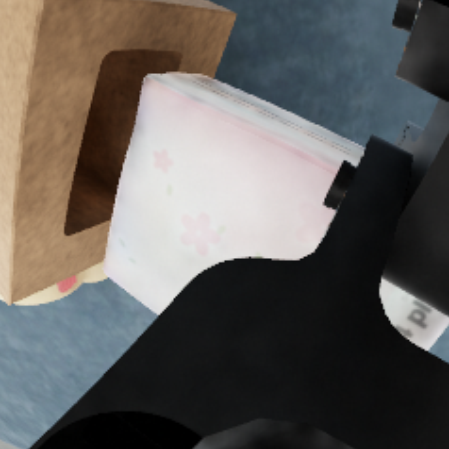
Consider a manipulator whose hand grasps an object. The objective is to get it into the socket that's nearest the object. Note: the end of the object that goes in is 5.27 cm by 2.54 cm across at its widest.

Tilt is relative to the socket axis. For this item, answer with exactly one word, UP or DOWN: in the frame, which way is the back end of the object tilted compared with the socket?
UP
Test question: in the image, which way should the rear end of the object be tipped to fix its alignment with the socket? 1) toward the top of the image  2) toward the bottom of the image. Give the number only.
2
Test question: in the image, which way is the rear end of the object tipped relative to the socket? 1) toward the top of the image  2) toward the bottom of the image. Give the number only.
1
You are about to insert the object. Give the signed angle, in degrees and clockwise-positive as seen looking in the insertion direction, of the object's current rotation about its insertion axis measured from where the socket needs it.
+4°
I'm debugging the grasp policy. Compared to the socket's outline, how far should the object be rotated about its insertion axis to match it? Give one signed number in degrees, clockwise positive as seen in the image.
-4°
